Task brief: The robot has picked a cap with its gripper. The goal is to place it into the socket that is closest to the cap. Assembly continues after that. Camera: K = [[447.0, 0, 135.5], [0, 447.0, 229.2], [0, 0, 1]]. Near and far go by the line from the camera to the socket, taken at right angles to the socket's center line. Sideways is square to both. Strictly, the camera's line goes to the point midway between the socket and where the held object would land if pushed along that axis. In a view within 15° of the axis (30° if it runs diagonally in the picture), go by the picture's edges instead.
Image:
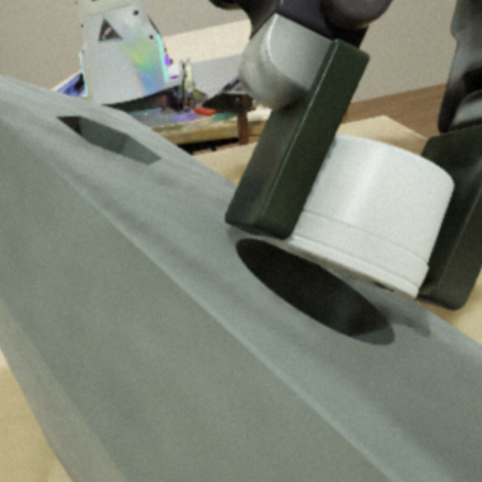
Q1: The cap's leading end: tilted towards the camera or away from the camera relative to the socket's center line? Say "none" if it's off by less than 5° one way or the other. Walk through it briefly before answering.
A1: If it were straight, the cap would be seen about 77° from end-on
It's seen about 93° from end-on
Its tail end leans 93 - 77 = 16° away from the camera, so its leading end points towards the camera
Answer: towards
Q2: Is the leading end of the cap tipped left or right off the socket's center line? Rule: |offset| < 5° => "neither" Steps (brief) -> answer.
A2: Leading end at (328, 265)
20 mm back along its center line: (368, 177)
If it were straight, that would be at (386, 181)
The difference has a component of 18.1 px left
At about 5.37 px/mm, that's 18.1 / 5.37 = 3.4 mm
Its tail end leans asin(3.4 / 20) = 10° that way, so its leading end points right
Answer: right
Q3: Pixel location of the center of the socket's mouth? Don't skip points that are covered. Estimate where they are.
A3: (312, 285)
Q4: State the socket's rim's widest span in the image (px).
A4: 185
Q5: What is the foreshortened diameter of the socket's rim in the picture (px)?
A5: 49
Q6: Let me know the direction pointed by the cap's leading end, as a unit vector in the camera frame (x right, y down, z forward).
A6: [-0.39, 0.92, 0.04]
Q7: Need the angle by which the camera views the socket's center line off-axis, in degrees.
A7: 74
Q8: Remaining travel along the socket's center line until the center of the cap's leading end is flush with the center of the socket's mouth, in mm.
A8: 5.5 mm
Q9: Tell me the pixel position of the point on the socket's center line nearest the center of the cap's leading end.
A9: (326, 264)
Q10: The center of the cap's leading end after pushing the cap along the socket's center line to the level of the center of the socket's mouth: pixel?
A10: (314, 286)
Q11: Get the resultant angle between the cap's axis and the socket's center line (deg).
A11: 19
